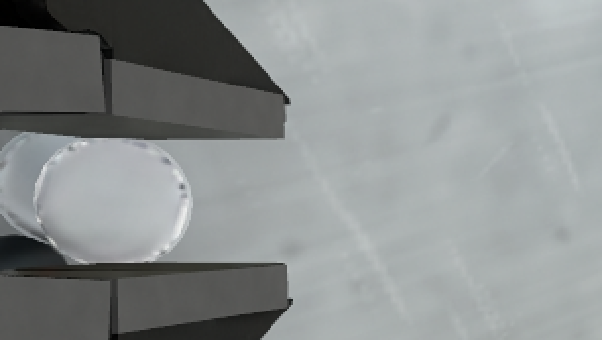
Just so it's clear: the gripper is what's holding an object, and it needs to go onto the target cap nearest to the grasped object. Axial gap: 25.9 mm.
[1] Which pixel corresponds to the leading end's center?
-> [116, 201]
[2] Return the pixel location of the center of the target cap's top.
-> [65, 185]
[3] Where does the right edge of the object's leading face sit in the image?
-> [191, 195]
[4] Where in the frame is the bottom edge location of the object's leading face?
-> [123, 268]
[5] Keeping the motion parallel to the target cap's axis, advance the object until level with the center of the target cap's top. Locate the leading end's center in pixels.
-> [72, 184]
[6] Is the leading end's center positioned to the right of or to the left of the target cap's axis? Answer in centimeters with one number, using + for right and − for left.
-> 0.09
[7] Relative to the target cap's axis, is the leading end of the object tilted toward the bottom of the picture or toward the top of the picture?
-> Down
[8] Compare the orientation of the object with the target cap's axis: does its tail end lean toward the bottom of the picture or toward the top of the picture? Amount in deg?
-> Up, 6 degrees
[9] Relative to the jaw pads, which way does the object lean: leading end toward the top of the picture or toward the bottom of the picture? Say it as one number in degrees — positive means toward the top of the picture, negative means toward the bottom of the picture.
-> 3
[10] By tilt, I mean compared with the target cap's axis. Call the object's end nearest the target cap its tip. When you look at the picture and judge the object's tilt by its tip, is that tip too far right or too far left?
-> The tip is too far right.
